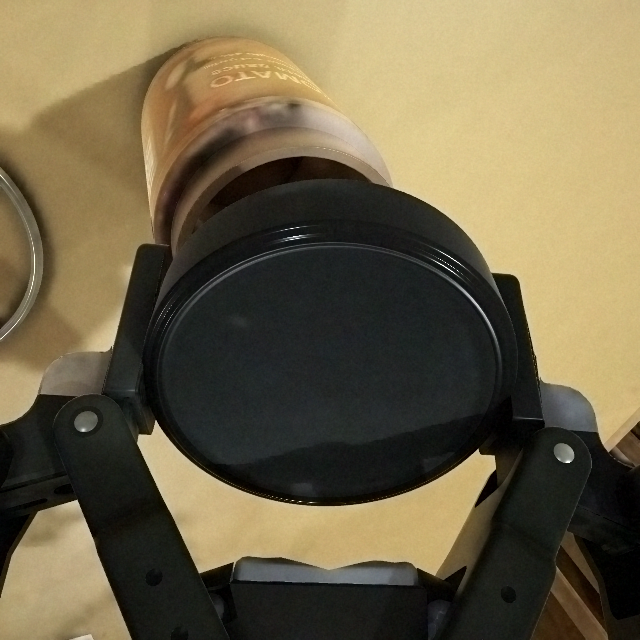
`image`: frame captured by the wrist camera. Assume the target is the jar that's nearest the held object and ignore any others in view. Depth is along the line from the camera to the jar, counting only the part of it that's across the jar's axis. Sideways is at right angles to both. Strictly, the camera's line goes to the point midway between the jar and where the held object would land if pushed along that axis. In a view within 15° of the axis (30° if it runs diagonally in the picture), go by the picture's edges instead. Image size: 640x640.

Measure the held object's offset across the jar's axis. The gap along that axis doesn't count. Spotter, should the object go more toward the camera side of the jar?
No
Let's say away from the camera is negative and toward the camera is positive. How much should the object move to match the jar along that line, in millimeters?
-5.5 mm
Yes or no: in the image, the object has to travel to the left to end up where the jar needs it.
No
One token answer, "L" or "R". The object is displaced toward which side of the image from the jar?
L
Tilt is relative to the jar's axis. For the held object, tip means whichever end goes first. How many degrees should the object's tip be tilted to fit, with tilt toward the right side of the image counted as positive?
-14°
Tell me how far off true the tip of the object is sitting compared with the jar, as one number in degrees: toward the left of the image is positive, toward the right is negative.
-14°
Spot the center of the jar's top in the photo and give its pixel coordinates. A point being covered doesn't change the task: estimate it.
(295,261)
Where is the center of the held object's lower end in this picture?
(328,337)
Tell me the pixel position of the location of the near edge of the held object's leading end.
(261,189)
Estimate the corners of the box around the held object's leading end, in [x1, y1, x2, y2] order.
[157, 178, 497, 452]
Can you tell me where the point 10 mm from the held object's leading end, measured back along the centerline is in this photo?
(329,366)
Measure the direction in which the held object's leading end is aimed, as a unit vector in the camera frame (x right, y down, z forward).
[-0.01, -0.58, 0.81]
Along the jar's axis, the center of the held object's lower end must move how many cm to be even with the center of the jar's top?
4.25 cm
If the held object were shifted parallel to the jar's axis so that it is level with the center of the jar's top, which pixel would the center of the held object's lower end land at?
(285,247)
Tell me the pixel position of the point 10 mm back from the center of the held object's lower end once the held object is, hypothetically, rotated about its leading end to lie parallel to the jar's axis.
(341,365)
